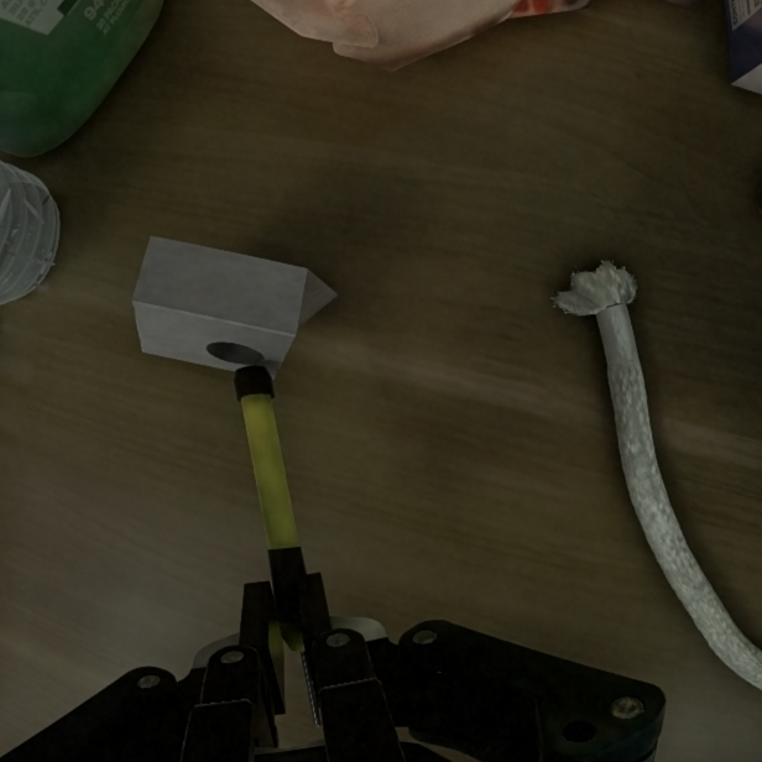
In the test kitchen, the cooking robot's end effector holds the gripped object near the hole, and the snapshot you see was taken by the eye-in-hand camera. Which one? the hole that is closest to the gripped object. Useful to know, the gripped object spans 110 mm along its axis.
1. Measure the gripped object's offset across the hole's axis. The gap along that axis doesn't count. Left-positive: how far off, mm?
-6 mm
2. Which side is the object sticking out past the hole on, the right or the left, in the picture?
right
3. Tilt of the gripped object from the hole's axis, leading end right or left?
Left
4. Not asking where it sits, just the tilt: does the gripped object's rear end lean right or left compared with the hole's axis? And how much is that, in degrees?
Right, 15.5°
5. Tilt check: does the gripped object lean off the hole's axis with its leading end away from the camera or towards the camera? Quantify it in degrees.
Towards, 0.5°
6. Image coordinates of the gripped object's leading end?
[251, 370]
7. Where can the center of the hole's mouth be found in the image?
[235, 353]
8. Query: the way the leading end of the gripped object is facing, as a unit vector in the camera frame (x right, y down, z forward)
[-0.10, -0.96, 0.27]
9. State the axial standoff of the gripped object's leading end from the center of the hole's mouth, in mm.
3 mm
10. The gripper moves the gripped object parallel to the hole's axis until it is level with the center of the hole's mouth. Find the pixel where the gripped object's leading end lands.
[253, 360]
